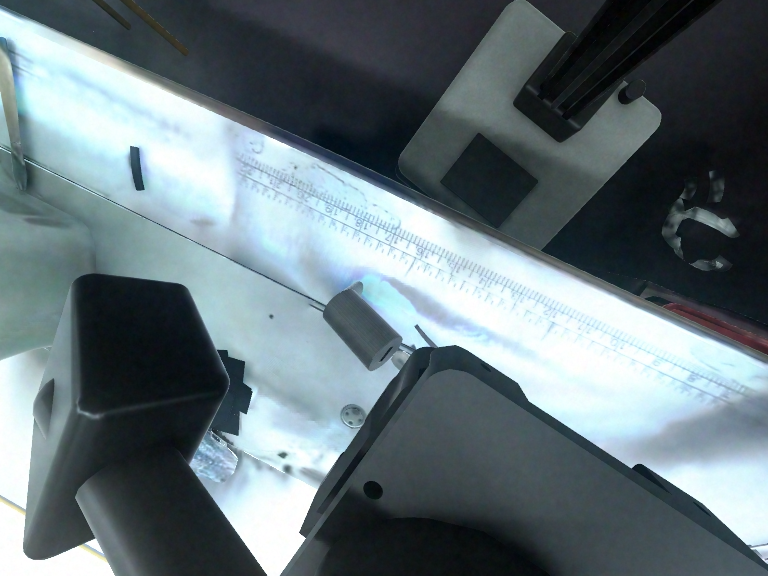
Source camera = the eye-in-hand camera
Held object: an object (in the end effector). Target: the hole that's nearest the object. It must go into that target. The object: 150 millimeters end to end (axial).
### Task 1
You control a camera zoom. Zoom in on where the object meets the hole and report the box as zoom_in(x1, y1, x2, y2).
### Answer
zoom_in(320, 300, 420, 400)
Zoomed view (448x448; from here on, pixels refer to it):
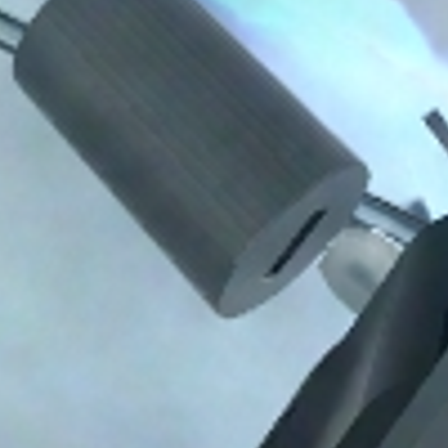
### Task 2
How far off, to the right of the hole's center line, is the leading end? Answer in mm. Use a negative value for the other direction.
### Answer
3.6
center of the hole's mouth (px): [296, 242]
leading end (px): [333, 243]
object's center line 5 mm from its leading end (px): [361, 267]
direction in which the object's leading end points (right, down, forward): [-0.76, -0.56, 0.34]
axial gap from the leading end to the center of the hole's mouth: 3.8 mm
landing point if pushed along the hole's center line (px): [314, 223]
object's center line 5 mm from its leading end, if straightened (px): [358, 269]
